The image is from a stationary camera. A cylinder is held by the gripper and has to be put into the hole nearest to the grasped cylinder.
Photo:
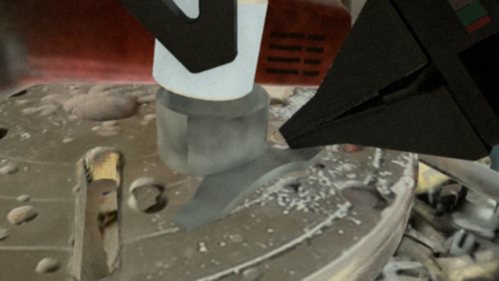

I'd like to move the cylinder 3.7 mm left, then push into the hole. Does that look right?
Not yet. That move goes the wrong way. Swing the cylinder's back end 7° left and 3° closer to the camera, pivoting on its bottom. Shift the cylinder 3.7 mm right. Then push it straight in.
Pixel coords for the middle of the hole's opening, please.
(213, 94)
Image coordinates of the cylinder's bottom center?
(202, 83)
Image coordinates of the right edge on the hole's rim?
(263, 95)
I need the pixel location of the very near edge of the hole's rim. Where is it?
(213, 115)
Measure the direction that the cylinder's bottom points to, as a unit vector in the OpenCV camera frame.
[-0.17, 0.90, 0.41]
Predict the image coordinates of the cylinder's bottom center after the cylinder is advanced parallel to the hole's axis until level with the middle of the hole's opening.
(202, 93)
